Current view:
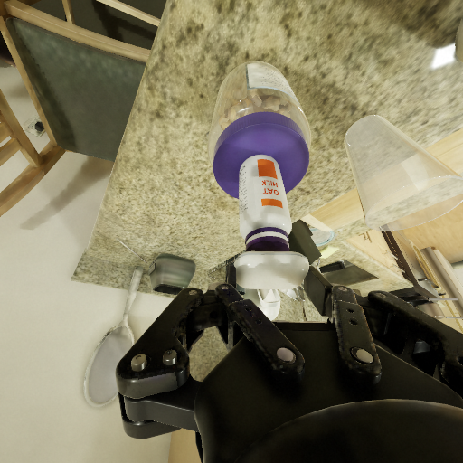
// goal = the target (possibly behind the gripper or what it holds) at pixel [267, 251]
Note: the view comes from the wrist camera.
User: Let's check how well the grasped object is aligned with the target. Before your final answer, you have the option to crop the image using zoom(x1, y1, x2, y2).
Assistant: zoom(210, 220, 310, 320)
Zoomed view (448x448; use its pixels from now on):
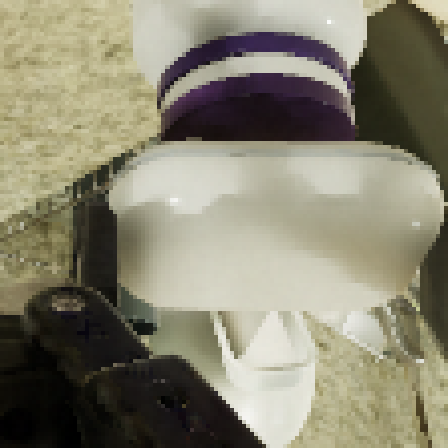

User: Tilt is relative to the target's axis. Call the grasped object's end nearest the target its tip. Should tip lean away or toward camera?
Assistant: toward

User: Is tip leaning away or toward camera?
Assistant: away

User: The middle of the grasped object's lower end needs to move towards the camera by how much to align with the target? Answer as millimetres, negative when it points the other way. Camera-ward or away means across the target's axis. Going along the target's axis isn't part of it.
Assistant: 0.0

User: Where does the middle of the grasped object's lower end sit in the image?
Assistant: x=262, y=188

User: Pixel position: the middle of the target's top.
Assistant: x=257, y=143

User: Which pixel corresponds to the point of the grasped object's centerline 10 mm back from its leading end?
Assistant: x=267, y=234

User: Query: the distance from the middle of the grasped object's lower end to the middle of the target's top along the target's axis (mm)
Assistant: 9.6

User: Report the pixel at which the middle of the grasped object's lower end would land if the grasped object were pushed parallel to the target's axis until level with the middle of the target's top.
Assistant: x=258, y=143
